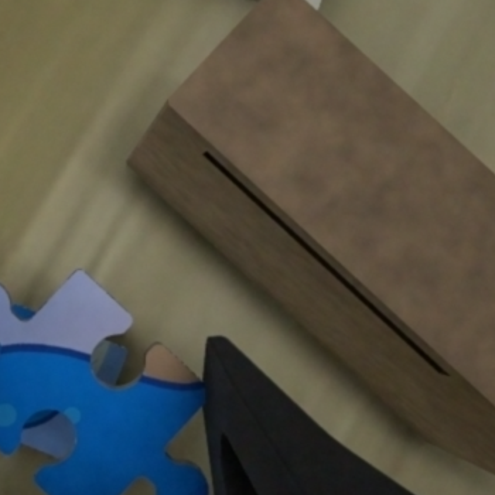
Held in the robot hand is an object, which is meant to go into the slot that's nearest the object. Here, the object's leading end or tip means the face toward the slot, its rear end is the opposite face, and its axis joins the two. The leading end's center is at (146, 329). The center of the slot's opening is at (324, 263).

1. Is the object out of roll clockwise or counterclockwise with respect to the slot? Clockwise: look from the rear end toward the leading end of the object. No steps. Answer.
clockwise
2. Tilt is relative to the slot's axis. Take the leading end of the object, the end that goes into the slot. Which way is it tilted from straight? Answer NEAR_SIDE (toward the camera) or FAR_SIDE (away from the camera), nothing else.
NEAR_SIDE
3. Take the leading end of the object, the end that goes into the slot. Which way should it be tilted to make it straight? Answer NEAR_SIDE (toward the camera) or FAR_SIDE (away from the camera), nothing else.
FAR_SIDE
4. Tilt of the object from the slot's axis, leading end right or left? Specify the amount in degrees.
right, 1.3°
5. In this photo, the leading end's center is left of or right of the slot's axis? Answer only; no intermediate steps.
left
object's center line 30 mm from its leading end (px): (21, 464)
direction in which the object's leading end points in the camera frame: [0.68, -0.73, 0.03]
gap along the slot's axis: 2.8 cm
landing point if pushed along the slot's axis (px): (256, 205)
